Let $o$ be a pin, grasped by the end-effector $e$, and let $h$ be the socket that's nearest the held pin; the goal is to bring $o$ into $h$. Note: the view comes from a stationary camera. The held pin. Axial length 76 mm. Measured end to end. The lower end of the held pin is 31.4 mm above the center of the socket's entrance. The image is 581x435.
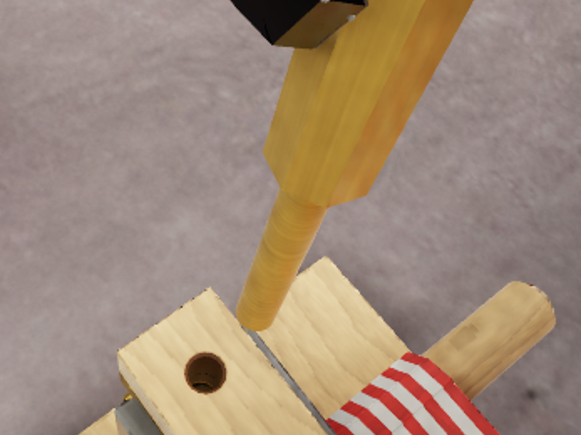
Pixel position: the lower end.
(254, 315)

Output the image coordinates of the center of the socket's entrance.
(205, 372)

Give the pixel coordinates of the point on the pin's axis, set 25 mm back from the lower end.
(287, 237)

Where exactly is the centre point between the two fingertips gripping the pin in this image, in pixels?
(399, 32)

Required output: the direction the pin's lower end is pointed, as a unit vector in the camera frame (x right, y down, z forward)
[-0.14, 0.54, 0.83]

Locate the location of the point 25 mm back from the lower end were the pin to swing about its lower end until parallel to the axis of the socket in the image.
(276, 246)

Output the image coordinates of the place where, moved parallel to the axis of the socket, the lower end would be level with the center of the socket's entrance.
(235, 373)

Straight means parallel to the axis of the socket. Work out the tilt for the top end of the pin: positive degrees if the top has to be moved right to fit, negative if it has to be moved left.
-2.4°

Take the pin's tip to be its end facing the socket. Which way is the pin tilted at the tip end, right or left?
Left

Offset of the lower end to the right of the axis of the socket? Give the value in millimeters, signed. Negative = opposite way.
5.4

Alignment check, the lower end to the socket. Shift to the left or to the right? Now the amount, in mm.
5.4 mm left

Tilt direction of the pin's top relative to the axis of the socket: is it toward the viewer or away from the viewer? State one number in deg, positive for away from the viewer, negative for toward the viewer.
3.5

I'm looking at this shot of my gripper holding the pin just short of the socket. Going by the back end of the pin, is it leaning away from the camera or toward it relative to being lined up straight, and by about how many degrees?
Away from the camera, 3.5°
